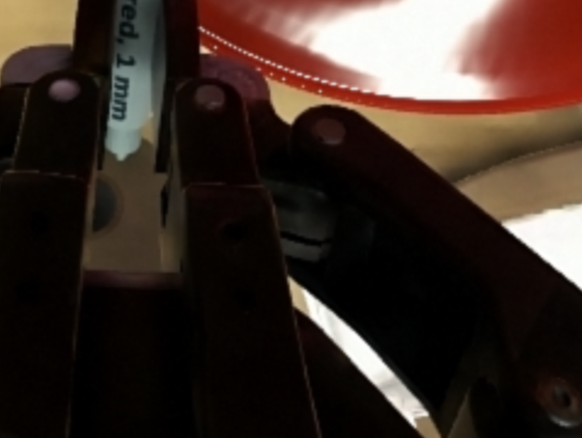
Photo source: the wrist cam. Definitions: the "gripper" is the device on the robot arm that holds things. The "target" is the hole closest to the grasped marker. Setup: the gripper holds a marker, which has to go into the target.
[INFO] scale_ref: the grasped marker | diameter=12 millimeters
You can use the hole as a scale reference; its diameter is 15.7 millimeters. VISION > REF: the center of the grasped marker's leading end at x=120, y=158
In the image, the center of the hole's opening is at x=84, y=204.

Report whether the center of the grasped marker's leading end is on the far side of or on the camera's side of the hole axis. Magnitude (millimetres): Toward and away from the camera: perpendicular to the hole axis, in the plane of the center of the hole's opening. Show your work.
Leading end at x=120, y=158, hole at x=84, y=204
Gap along the axis ≈ 13.2 mm
Pushed straight in, it lands at x=118, y=192
Its miss has a component of 12.7 px away from the camera
Scale that way ≈ 3.66 px/mm
Offset = 12.7 / 3.66 = 3.5 mm
Answer: 3.5 mm to the far side
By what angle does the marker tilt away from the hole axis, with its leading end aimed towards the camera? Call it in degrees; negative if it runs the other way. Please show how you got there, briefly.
If it were straight, the marker would be seen about 37° from end-on
It's seen about 39° from end-on
Its rear end leans 39 - 37 = 2° away from the camera, so its leading end points towards the camera
Answer: +2
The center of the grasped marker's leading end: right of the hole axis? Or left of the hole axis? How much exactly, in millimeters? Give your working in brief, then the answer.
Leading end at x=120, y=158, hole at x=84, y=204
Gap along the axis ≈ 13.2 mm
Pushed straight in, it lands at x=118, y=192
Its miss has a component of 33.0 px right
Scale that way ≈ 4.1 px/mm
Offset = 33.0 / 4.1 = 8.0 mm
Answer: 8.0 mm right
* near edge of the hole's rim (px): x=82, y=234
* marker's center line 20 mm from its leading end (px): x=126, y=99
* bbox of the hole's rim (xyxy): [51, 175, 117, 234]
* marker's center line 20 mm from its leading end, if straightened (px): x=124, y=101
